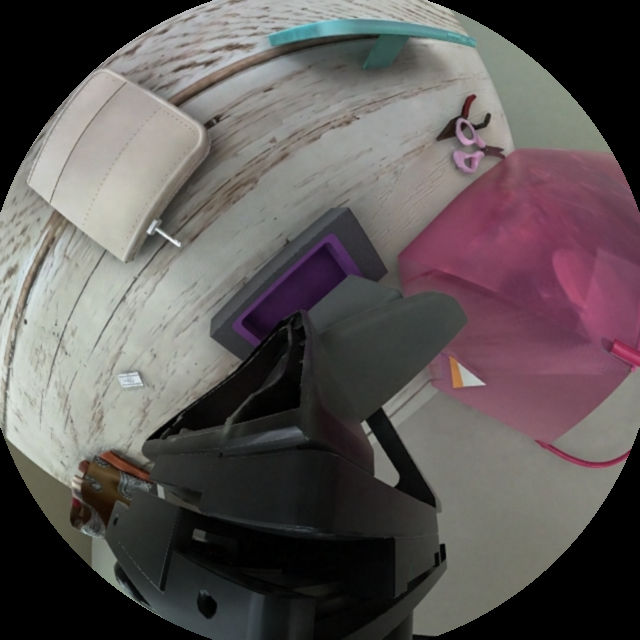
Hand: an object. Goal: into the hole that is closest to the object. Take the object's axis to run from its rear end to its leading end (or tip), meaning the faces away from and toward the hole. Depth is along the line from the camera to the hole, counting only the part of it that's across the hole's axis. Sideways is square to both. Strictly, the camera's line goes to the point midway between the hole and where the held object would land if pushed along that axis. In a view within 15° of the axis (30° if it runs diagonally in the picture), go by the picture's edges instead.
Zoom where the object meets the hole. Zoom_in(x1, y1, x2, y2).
zoom_in(170, 190, 440, 460)
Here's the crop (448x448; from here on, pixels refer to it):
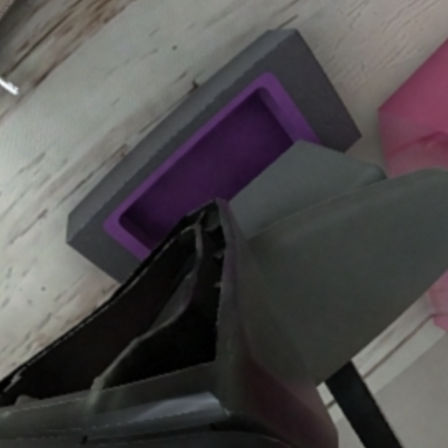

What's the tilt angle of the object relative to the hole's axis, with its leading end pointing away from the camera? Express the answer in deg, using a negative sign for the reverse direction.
7

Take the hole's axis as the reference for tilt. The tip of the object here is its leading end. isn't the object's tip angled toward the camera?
no

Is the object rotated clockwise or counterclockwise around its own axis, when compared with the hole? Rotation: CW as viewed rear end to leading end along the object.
Clockwise

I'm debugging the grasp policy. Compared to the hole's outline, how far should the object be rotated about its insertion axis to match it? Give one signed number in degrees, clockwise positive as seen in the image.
-2°

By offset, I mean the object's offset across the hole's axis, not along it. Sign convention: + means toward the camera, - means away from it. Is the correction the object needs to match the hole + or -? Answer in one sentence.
The correction is +.

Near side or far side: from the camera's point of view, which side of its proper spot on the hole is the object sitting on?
Far side

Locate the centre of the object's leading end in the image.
[258, 227]

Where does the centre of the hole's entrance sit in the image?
[219, 185]

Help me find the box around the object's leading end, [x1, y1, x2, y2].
[164, 137, 342, 308]

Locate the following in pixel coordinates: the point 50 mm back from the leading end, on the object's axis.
[317, 287]

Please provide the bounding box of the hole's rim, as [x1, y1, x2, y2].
[114, 83, 314, 277]

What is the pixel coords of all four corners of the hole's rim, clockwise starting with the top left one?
[114, 221], [262, 83], [314, 155], [183, 277]

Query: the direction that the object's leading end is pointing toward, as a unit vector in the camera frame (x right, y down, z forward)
[-0.31, -0.32, 0.90]

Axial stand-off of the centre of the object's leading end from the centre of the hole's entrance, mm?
7 mm

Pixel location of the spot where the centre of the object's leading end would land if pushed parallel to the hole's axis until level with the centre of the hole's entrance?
[252, 219]

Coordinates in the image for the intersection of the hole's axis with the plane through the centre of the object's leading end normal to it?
[225, 191]

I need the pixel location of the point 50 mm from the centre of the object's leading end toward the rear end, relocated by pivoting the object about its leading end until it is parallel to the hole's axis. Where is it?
[326, 299]
